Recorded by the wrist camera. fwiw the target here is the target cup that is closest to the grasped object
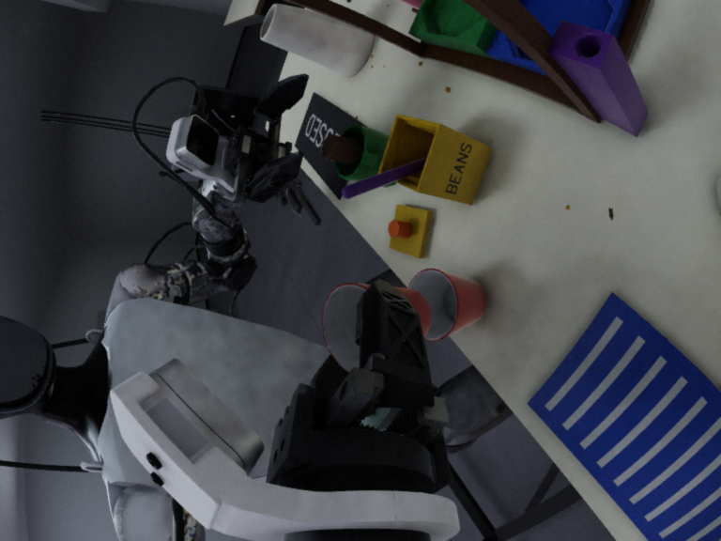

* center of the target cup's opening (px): x=430, y=304
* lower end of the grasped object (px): x=408, y=315
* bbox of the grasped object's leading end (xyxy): [387, 287, 431, 341]
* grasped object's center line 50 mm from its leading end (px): x=353, y=332
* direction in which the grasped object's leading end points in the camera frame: [0.69, -0.09, 0.71]
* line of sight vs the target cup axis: 43°
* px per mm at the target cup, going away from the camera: 1.0
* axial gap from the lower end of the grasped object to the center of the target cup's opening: 33 mm
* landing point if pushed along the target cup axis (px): x=442, y=311
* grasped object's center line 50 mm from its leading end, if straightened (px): x=342, y=321
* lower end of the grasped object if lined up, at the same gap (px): x=396, y=307

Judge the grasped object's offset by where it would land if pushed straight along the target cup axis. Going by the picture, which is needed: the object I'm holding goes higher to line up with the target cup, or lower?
higher

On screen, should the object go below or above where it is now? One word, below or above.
above

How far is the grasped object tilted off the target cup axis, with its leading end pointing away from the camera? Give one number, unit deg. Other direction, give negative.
10

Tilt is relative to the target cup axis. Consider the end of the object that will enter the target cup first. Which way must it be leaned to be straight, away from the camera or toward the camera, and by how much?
Toward the camera, 10°

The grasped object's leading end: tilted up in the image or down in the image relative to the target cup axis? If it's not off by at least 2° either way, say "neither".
up

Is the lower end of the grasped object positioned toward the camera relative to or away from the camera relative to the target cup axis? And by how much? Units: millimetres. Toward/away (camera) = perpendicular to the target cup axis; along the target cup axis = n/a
toward, 11 mm
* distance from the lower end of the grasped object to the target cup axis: 13 mm
